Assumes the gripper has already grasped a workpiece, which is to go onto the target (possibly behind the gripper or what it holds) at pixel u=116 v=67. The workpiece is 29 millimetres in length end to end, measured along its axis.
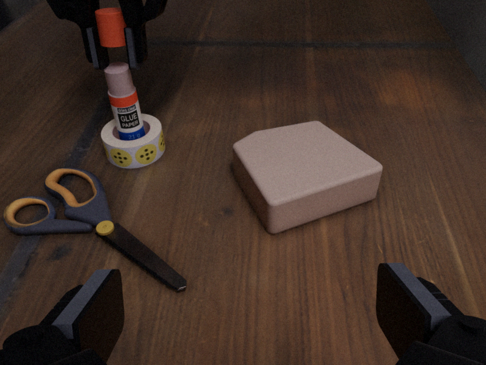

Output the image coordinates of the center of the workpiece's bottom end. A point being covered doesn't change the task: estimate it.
[115, 43]

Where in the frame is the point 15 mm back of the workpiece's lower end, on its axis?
[113, 26]

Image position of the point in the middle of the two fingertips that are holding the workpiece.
[118, 60]

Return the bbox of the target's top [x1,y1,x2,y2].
[103, 61, 129, 73]

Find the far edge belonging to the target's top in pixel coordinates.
[115, 62]

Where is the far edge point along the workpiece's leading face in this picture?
[114, 39]

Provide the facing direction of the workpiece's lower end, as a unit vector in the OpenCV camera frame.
[0.02, 0.85, 0.53]

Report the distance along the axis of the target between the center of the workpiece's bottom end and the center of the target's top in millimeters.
23.0 mm

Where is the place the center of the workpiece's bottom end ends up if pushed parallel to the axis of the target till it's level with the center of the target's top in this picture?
[121, 66]

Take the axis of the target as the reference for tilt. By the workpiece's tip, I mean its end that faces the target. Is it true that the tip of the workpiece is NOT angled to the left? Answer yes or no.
no

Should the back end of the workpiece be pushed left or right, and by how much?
Left, 3°

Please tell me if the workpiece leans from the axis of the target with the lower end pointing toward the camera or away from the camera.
toward
